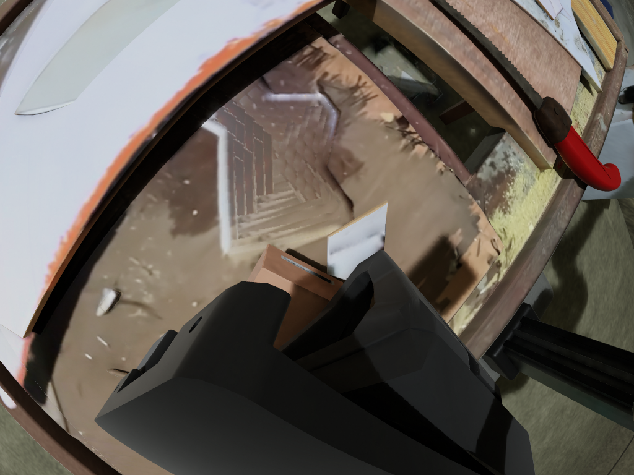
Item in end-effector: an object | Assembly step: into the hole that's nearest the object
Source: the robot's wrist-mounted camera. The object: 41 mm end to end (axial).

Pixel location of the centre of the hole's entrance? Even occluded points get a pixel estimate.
x=308, y=270

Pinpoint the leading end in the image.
x=333, y=277

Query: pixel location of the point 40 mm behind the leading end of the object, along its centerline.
x=384, y=202

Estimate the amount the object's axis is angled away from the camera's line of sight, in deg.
69 degrees

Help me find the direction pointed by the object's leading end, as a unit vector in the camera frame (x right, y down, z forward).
[-0.52, 0.81, 0.29]

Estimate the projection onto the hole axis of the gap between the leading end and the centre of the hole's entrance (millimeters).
6.2 mm

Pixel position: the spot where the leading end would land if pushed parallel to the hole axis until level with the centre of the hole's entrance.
x=325, y=287

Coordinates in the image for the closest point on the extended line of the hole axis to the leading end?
x=315, y=260

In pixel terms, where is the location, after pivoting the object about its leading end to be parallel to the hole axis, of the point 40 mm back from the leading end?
x=384, y=203

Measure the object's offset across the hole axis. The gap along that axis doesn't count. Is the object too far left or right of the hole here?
right

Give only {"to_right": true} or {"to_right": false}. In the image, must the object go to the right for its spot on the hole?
{"to_right": false}

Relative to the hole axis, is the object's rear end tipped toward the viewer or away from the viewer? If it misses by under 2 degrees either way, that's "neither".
neither

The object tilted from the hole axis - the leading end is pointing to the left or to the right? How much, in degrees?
0 degrees

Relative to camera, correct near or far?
Far

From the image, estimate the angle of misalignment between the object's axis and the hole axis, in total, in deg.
1 degree
